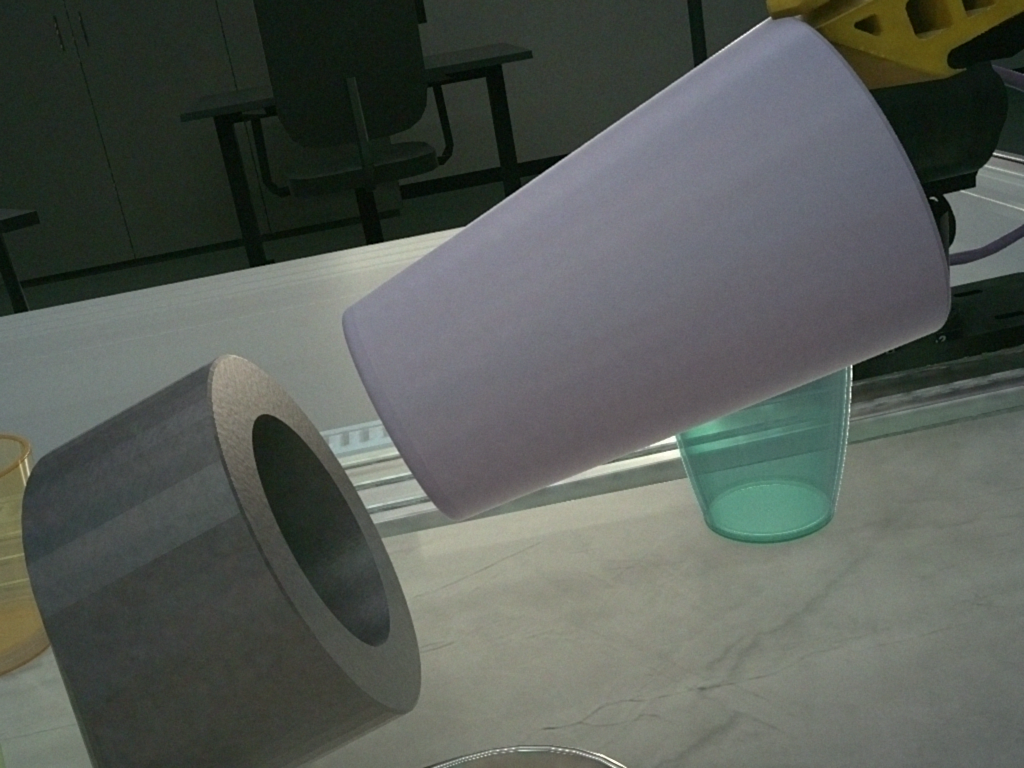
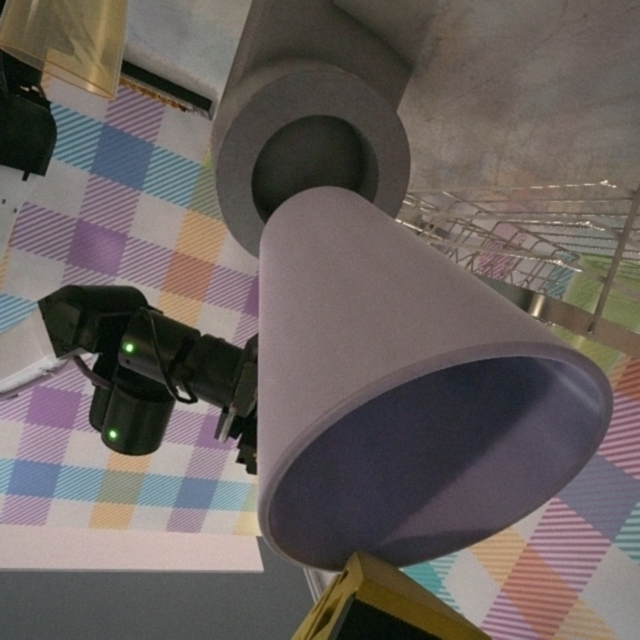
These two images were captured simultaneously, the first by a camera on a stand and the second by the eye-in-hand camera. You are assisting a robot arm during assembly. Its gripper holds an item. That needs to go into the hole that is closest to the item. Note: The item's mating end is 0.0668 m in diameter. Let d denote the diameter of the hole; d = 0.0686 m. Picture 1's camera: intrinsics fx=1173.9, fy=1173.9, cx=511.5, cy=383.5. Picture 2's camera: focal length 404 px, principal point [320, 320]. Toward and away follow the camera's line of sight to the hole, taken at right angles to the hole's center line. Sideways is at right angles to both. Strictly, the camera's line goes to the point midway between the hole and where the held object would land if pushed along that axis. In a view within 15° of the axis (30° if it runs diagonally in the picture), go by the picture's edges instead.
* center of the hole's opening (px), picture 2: [317, 186]
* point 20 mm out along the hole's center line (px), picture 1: [389, 492]
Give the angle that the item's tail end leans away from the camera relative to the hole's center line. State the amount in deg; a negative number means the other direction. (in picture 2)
-2
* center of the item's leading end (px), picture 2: [322, 247]
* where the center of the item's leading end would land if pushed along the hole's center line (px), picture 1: [286, 479]
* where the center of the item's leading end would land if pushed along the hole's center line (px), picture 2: [307, 218]
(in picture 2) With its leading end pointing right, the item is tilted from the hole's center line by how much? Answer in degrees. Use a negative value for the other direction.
0
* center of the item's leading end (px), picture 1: [399, 417]
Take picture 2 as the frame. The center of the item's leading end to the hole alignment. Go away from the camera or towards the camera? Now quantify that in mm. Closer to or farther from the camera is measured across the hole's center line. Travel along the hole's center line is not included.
towards, 13.2 mm
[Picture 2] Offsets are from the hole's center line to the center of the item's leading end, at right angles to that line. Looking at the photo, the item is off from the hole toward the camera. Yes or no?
No
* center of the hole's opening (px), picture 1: [324, 528]
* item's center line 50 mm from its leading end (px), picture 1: [572, 324]
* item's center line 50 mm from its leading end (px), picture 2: [350, 304]
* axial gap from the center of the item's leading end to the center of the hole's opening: 33.4 mm
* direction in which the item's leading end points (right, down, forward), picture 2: [-0.22, -0.59, 0.78]
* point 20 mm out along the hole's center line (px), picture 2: [326, 200]
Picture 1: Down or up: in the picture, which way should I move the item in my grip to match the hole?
down
